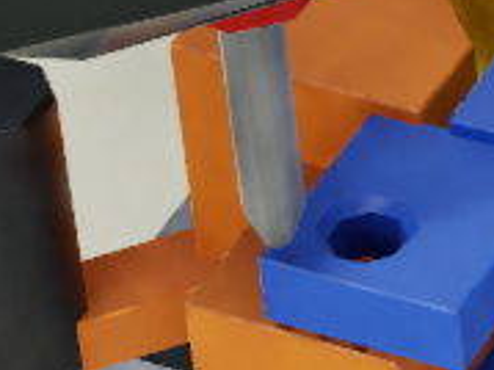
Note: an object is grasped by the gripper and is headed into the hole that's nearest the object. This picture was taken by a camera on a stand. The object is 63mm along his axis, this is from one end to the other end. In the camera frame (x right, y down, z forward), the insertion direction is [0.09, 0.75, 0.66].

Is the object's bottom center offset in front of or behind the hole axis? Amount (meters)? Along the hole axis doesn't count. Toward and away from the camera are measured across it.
0.0015 m in front
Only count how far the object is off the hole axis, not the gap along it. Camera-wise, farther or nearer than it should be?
Nearer
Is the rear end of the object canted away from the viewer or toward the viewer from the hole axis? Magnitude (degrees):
3° toward
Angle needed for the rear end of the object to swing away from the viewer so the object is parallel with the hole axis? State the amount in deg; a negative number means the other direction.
3
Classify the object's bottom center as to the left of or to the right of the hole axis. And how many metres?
0.0087 m left
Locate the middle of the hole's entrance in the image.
(366, 228)
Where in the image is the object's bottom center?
(278, 240)
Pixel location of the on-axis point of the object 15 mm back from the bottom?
(263, 126)
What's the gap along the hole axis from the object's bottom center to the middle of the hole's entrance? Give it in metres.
0.0011 m
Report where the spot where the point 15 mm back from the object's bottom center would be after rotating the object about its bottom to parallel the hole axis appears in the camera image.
(263, 121)
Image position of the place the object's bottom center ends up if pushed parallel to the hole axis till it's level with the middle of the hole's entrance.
(279, 249)
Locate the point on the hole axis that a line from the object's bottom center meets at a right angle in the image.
(365, 220)
